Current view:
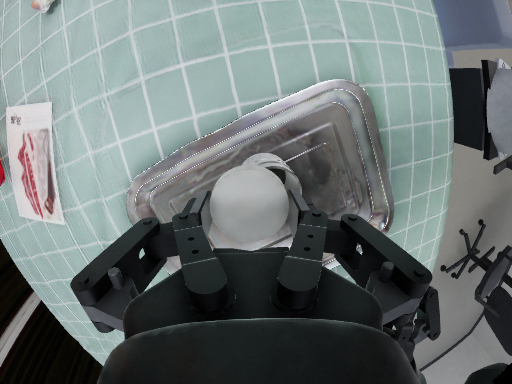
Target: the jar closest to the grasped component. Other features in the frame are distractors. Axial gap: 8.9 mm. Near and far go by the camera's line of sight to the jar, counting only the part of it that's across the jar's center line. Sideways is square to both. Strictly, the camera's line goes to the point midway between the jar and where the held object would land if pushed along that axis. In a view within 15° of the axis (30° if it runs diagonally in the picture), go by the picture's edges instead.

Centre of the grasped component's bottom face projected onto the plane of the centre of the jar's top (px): (248, 196)
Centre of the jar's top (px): (272, 195)
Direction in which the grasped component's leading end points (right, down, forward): [-0.03, -0.36, 0.93]
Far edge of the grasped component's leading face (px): (262, 232)
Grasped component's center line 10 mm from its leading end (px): (249, 207)
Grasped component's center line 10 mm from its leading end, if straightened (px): (250, 207)
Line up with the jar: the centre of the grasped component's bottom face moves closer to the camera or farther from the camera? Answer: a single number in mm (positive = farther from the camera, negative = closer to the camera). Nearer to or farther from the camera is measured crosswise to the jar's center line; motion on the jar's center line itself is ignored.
6.5
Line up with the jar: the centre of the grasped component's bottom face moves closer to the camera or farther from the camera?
Farther
